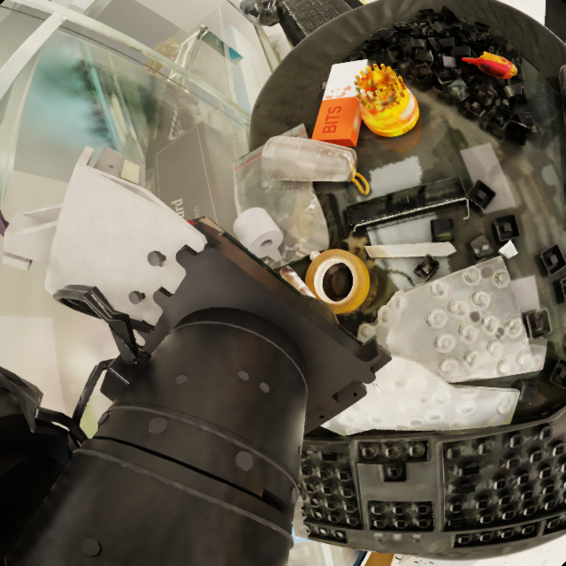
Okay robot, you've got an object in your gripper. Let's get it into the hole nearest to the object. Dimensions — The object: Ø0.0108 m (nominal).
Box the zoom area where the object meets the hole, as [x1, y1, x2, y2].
[220, 220, 320, 320]
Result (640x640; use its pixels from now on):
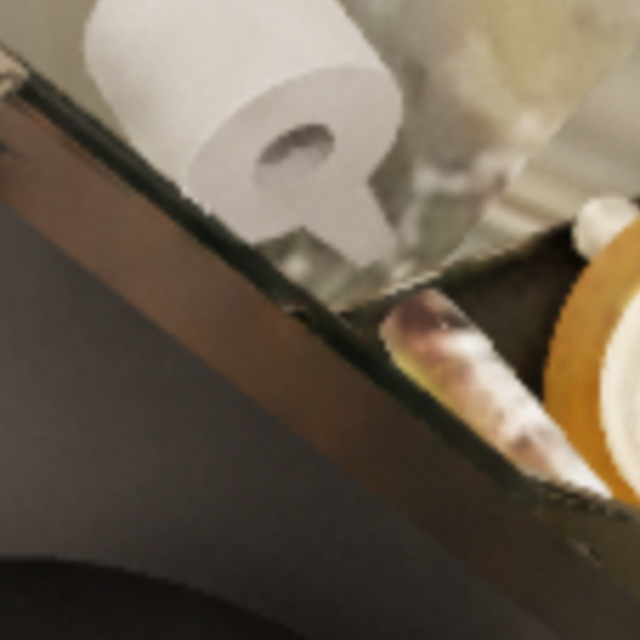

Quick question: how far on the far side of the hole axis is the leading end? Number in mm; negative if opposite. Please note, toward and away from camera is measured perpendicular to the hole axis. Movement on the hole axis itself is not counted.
+7.4

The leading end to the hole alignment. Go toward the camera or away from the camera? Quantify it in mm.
toward, 7.4 mm

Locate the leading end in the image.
(410, 316)

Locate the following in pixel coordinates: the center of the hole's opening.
(292, 157)

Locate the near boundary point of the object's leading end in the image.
(400, 301)

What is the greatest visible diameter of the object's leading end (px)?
75 px

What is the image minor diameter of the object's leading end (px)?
34 px

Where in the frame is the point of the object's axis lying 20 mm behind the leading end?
(503, 433)

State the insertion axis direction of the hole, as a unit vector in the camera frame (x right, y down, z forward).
[-0.50, -0.76, 0.41]

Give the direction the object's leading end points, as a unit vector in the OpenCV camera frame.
[-0.55, -0.72, 0.42]

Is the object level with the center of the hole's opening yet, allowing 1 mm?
no

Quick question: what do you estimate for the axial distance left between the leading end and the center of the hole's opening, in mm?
24.2 mm

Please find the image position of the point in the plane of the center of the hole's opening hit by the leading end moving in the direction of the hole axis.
(317, 178)
